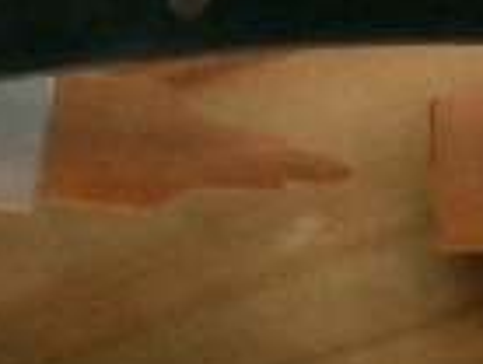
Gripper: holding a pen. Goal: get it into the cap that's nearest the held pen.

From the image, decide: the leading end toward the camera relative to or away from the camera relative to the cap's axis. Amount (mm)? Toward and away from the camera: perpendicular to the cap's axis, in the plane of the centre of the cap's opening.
Can't tell exactly from this view: probably between 19.0 mm toward and 3.0 mm away. I'd look again from closer, or from another side.
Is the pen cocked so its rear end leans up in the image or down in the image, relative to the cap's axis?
up
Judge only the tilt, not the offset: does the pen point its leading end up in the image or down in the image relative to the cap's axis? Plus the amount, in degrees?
9 degrees down
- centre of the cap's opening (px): [434, 173]
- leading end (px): [349, 172]
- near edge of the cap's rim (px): [430, 173]
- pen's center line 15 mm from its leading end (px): [159, 148]
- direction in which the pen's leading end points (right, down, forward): [0.99, 0.12, 0.07]
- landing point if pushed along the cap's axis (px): [432, 169]
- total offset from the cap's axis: 3.2 mm
